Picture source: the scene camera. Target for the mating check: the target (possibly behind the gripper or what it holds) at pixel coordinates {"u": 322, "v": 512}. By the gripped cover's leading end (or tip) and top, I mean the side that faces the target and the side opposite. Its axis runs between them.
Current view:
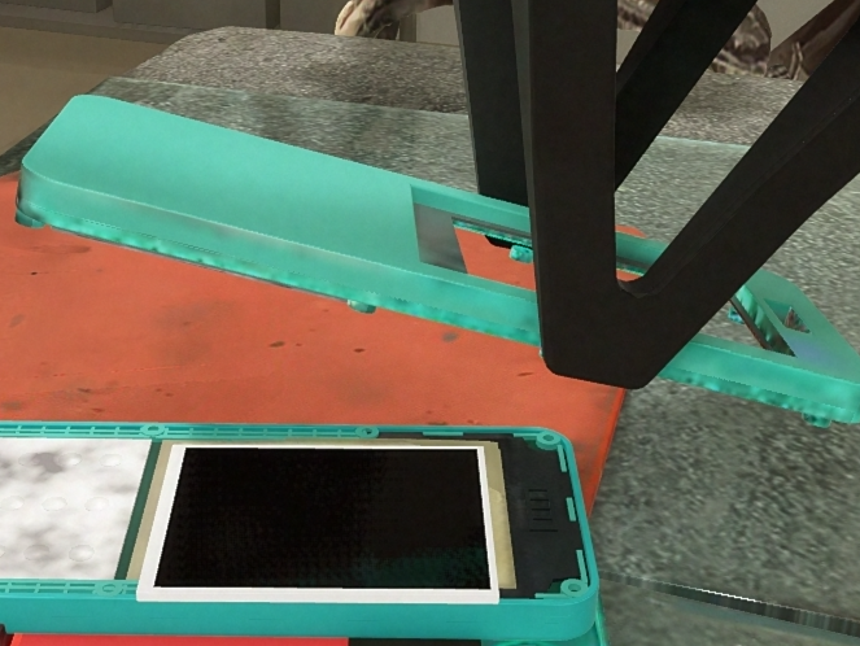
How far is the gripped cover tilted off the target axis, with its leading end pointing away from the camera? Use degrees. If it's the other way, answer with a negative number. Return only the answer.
-8
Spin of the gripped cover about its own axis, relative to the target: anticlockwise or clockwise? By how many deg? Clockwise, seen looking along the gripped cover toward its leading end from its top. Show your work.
Across its leading end, its midline runs from (45, 181) to (785, 368)
Matched to the target, that would run from (47, 178) to (787, 371)
So it's rolled about 1° anticlockwise
So: anticlockwise, 1 deg
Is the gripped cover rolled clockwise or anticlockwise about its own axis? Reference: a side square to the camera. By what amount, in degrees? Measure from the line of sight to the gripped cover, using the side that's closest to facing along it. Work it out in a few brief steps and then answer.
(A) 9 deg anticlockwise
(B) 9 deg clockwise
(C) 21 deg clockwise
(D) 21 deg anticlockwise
Across its leading end, its midline runs from (45, 181) to (785, 368)
Square to the camera, that would run from (61, 166) to (798, 390)
So it's rolled about 9° anticlockwise
So: A
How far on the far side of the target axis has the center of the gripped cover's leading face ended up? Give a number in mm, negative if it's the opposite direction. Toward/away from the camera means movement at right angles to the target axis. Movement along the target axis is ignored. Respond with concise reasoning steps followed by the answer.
Leading end at (426, 277), target at (322, 512)
Gap along the axis ≈ 36.9 mm
Pushed straight on, it lands at (421, 475)
Its miss has a component of 37.6 px further from the camera
Scale that way ≈ 3.54 px/mm
Offset = 37.6 / 3.54 = 10.6 mm
So: +10.6
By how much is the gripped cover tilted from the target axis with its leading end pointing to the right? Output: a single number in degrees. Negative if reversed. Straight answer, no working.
-15
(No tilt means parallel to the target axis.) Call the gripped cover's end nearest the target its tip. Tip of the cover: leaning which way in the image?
Left
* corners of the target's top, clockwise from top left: (170, 441), (485, 444), (501, 596), (133, 591)
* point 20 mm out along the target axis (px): (321, 405)
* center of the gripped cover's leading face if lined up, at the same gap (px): (320, 308)
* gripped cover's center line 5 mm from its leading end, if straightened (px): (427, 248)
